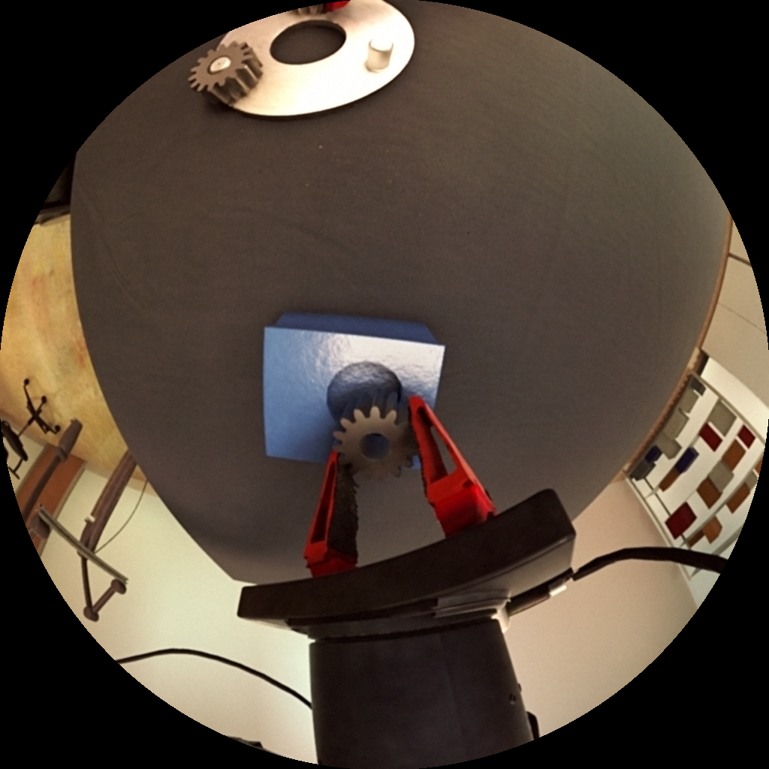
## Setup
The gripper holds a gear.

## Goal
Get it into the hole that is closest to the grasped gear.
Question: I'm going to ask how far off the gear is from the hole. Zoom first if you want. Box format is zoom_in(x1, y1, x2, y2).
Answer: zoom_in(300, 320, 460, 480)
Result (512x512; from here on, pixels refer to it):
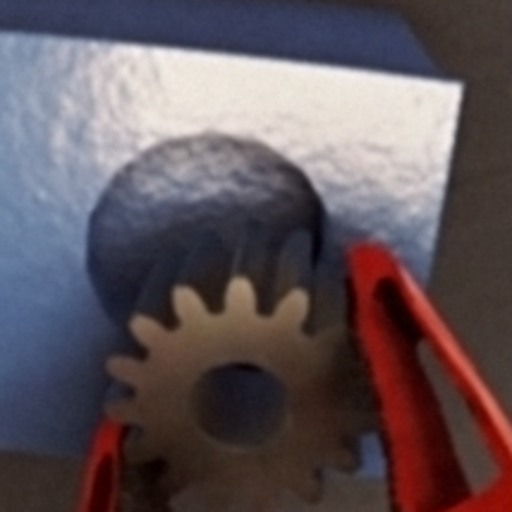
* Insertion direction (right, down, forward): [-0.08, -0.28, 0.96]
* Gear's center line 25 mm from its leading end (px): [240, 407]
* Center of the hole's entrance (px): [209, 254]
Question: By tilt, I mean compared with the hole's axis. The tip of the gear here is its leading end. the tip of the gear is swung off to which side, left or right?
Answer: right
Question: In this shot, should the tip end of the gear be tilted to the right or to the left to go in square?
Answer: It should be tilted to the left.
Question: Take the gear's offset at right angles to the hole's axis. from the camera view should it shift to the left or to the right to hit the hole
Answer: to the left
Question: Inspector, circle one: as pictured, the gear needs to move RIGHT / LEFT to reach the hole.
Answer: Left
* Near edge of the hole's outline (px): [195, 131]
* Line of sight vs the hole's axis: 19°
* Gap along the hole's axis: 7 mm
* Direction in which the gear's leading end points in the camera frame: [0.06, -0.31, 0.95]
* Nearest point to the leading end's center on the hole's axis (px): [210, 268]
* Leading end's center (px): [253, 333]
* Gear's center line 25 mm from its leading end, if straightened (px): [265, 403]
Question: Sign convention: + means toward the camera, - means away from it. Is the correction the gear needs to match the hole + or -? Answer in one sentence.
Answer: The correction is +.
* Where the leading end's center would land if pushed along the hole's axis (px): [251, 316]
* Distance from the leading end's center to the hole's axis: 14 mm
